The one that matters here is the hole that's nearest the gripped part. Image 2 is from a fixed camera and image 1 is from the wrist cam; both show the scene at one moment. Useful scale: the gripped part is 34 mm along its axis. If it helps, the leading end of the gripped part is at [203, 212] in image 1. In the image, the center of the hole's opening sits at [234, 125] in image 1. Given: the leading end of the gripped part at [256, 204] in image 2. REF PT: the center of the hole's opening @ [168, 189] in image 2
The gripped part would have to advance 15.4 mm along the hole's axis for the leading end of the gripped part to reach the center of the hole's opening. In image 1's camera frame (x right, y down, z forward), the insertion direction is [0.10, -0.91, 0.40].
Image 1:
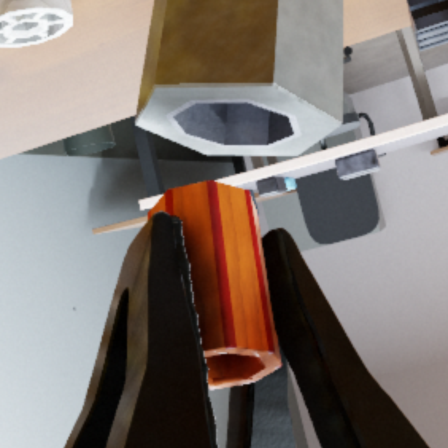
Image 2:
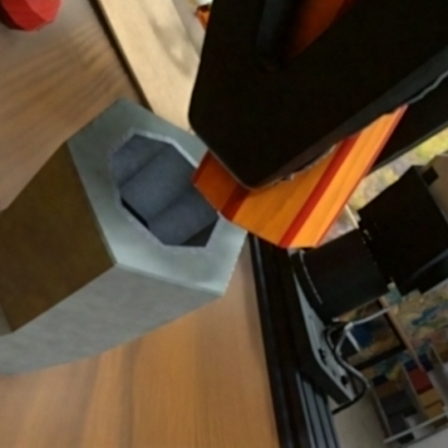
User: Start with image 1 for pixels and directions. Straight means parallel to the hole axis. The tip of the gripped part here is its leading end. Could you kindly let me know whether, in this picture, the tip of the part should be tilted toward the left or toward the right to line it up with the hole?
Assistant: The tip should be tilted toward the right.
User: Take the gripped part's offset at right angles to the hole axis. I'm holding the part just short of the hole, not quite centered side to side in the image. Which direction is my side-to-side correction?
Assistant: Rightward.
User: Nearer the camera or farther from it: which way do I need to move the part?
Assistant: Nearer the camera.
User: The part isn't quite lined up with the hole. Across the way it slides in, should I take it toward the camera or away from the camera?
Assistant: toward
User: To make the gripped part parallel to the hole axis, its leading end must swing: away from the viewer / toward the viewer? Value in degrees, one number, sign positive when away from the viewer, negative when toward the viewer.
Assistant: -21
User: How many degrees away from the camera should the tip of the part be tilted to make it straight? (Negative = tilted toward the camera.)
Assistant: -21°
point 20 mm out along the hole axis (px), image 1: [225, 226]
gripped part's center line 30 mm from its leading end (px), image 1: [217, 349]
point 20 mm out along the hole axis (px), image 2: [246, 127]
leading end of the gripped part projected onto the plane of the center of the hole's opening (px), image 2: [192, 247]
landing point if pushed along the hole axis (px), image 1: [210, 141]
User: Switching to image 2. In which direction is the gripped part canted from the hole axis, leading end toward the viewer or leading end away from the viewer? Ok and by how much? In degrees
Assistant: toward, 11°
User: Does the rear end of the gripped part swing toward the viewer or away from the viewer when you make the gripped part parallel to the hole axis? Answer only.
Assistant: toward
